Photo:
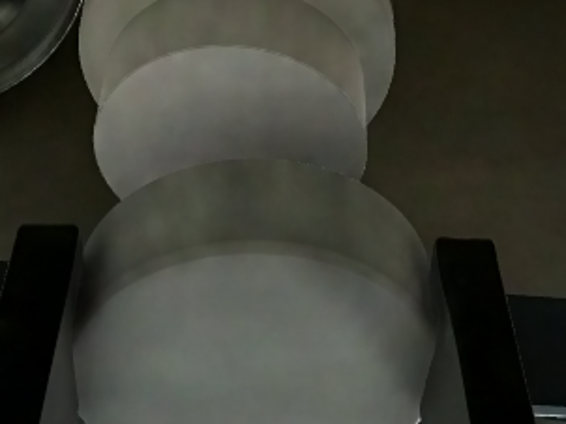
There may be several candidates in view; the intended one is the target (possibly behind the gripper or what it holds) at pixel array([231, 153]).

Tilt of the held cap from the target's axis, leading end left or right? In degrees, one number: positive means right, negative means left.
-1
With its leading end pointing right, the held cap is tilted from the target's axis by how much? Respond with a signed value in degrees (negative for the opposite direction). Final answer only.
-1
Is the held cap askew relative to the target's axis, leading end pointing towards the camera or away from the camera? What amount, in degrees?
away, 5°
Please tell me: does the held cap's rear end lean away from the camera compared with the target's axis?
no
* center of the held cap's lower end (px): (255, 291)
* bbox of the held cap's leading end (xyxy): [78, 156, 429, 401]
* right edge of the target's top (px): (368, 162)
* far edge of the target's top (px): (227, 245)
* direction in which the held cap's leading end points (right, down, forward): [-0.04, -0.67, 0.74]
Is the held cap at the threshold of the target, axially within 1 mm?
no
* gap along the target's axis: 26.0 mm
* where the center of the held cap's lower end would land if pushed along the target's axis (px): (261, 157)
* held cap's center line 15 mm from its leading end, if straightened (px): (251, 385)
